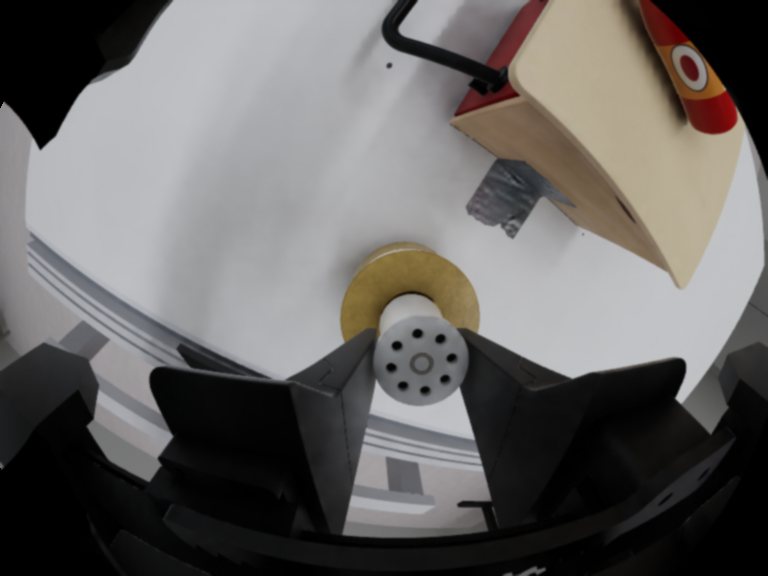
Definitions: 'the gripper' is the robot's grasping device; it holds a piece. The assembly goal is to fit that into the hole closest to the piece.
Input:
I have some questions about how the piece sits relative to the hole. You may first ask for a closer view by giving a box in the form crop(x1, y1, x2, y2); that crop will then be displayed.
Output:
crop(350, 250, 510, 410)
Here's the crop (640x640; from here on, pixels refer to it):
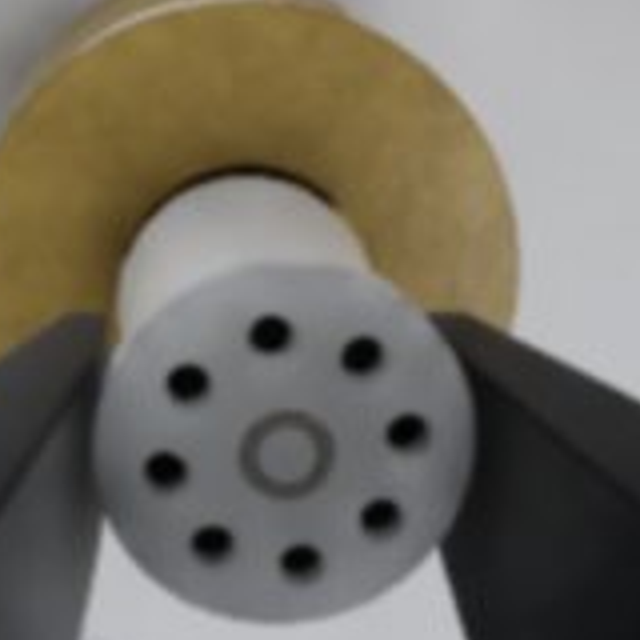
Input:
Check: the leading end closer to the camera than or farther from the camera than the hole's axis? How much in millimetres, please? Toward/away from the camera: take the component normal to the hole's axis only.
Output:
Farther, 0.4 mm
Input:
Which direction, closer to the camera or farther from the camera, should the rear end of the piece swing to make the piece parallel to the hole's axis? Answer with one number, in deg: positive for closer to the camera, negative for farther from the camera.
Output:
-3
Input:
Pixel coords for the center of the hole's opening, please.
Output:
[244, 288]
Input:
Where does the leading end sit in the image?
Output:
[244, 299]
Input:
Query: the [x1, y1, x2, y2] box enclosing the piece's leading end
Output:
[120, 176, 366, 416]
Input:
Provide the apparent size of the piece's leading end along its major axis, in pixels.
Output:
248 px
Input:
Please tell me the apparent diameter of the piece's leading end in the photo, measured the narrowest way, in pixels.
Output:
240 px
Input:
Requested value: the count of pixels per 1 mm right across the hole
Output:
8.1
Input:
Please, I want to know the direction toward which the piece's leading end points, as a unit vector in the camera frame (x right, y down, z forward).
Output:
[0.03, -0.09, 1.00]
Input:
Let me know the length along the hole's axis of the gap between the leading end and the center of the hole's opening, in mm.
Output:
3.1 mm
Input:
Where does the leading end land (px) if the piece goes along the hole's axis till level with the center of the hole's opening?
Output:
[243, 292]
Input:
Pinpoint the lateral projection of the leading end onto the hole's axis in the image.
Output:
[246, 295]
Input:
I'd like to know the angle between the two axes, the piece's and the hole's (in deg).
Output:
3°
